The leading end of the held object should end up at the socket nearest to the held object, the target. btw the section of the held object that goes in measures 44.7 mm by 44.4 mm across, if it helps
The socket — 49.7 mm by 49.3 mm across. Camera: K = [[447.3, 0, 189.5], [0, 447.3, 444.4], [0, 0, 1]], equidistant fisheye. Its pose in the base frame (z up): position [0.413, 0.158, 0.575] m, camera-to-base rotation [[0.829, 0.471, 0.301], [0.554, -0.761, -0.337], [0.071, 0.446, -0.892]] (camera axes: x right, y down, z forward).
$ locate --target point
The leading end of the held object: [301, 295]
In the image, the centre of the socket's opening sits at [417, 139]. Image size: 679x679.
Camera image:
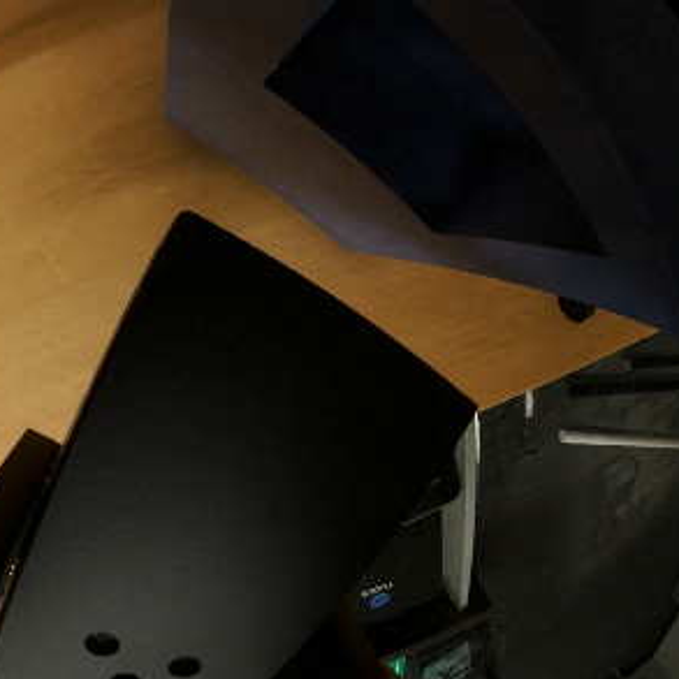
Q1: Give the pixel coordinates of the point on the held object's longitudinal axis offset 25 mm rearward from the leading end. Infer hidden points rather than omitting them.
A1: [221, 432]
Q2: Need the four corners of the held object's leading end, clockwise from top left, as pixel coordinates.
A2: [182, 205], [483, 408], [351, 339], [165, 231]
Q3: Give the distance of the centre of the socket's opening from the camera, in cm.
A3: 8.1 cm
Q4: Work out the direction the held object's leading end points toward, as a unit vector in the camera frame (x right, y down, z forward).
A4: [0.47, -0.82, -0.32]
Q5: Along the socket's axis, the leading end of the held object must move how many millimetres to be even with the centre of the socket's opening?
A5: 34.1 mm
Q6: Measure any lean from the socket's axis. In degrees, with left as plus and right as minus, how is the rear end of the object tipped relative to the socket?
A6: -7°
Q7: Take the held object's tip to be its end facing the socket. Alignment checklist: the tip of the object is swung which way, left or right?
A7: left
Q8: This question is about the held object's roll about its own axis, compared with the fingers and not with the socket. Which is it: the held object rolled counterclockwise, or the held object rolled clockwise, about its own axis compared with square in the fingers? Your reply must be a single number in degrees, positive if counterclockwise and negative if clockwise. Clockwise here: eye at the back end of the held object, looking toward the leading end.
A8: -1
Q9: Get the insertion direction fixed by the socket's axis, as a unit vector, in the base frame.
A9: [0.01, 1.00, 0.00]
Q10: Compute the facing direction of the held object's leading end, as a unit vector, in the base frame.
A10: [-0.09, 0.99, -0.05]
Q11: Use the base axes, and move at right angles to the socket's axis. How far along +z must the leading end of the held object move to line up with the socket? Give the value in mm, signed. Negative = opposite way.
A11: -0.8
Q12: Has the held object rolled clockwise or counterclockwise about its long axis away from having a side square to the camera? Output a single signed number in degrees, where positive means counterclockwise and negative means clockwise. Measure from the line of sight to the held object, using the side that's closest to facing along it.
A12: -19
